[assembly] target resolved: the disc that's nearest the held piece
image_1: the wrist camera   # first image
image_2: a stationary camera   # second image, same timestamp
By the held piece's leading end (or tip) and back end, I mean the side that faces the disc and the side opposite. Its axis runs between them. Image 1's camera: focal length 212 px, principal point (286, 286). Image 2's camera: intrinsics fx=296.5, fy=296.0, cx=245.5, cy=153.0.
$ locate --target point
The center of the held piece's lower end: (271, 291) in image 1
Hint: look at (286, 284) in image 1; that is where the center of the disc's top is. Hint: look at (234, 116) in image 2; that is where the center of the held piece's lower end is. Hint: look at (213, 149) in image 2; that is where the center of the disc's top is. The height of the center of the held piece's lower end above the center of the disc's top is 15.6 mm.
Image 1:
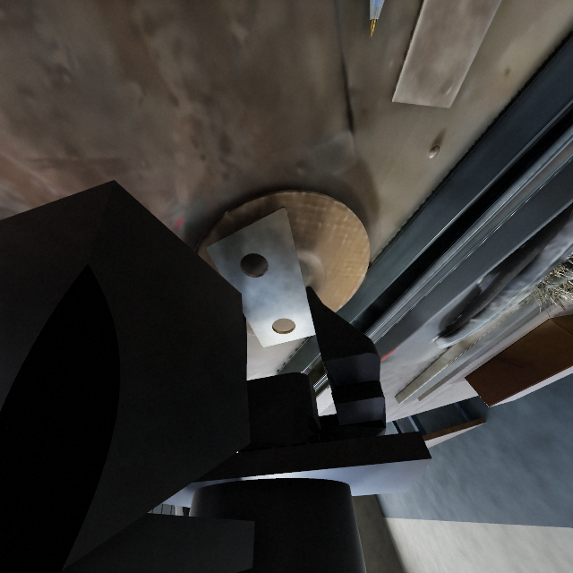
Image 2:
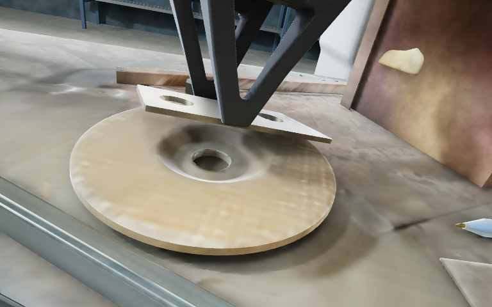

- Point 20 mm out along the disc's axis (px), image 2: (218, 117)
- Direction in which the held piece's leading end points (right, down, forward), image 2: [-0.26, 0.91, 0.31]
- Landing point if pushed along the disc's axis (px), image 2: (230, 139)
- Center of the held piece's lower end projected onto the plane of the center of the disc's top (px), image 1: (268, 277)
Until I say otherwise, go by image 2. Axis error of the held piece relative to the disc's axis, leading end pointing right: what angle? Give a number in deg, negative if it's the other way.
-5.4
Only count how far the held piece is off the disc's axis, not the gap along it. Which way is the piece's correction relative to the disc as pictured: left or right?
Left
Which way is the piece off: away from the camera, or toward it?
away
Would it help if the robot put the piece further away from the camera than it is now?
No
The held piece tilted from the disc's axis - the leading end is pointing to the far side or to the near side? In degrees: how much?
Near side, 10.8 degrees
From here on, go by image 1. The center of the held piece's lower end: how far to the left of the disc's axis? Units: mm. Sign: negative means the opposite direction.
12.6
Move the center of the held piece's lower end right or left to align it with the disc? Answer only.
Right
